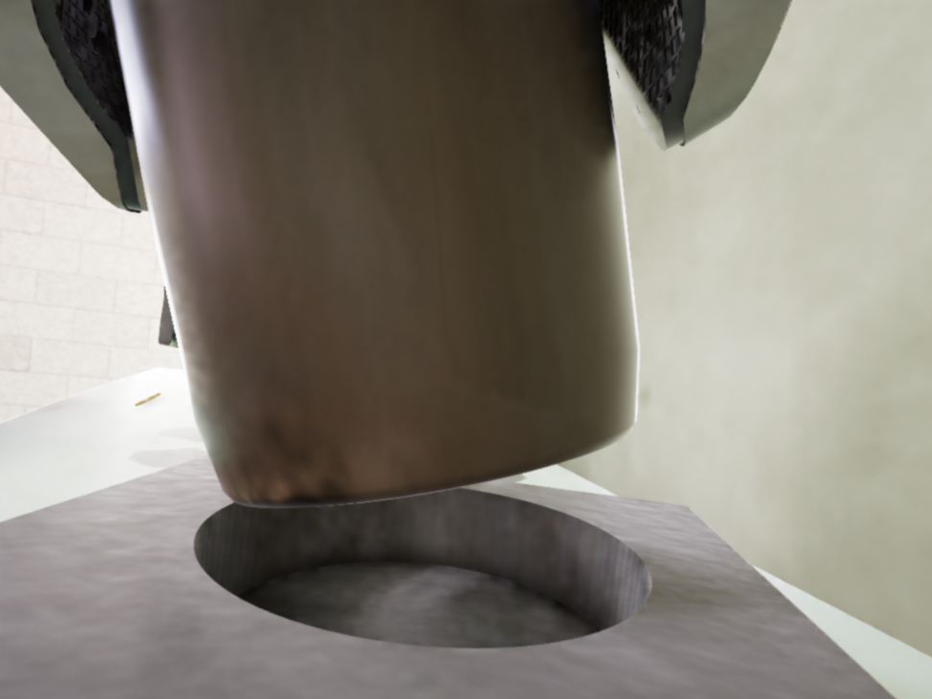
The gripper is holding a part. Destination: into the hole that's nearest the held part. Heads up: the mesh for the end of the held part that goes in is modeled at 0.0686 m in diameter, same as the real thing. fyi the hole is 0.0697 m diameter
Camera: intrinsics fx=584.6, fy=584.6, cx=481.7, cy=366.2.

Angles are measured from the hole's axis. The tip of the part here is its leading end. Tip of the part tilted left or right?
Right
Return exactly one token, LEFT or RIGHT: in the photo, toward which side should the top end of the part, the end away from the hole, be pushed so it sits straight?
RIGHT
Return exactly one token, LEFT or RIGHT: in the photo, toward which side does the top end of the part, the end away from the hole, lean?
LEFT
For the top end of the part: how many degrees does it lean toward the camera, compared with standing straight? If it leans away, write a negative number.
-3°
